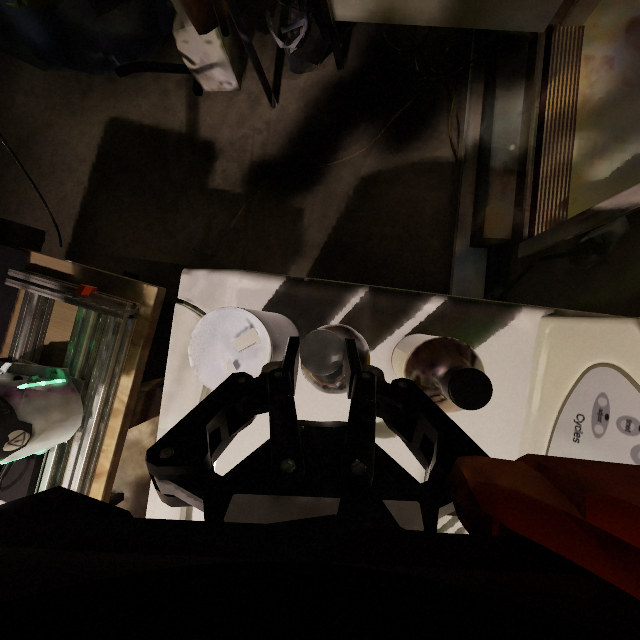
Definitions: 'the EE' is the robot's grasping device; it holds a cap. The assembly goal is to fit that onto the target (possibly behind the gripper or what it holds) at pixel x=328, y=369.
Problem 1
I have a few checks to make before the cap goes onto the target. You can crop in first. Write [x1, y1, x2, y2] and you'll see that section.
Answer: [240, 280, 370, 410]
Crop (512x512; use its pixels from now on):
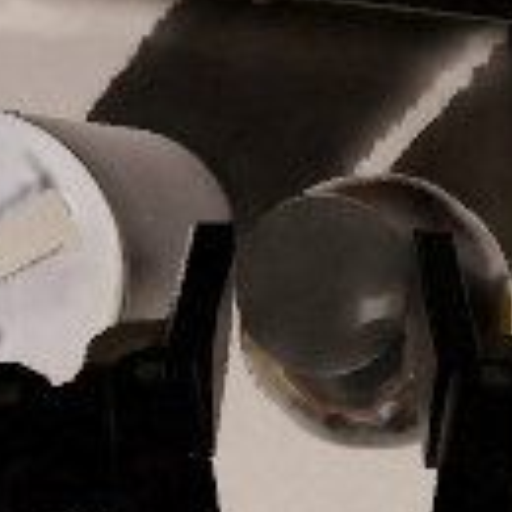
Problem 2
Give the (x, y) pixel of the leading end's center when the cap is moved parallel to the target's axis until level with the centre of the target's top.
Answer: (325,273)
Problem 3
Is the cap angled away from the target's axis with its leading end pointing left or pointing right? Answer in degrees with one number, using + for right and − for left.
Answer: -9
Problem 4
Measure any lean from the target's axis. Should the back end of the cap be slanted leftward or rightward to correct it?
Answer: It should be slanted leftward.
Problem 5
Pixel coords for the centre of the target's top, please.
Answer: (346,350)
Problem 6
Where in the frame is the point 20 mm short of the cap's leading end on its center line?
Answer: (325,287)
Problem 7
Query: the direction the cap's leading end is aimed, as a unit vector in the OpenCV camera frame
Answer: [-0.03, 0.02, 1.00]
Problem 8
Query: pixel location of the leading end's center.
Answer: (321,276)
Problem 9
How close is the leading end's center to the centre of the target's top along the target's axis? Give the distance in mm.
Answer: Can't tell exactly from nearly end-on: roughly 0 to 20 mm. A look from the side would help.
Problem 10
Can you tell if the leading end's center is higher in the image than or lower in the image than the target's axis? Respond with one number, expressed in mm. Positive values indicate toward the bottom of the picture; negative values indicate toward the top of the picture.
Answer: -14.3
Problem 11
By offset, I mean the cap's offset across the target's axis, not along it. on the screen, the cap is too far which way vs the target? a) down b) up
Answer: b
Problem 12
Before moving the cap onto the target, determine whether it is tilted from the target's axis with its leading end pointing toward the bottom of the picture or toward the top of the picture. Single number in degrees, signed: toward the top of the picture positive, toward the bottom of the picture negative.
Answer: 0
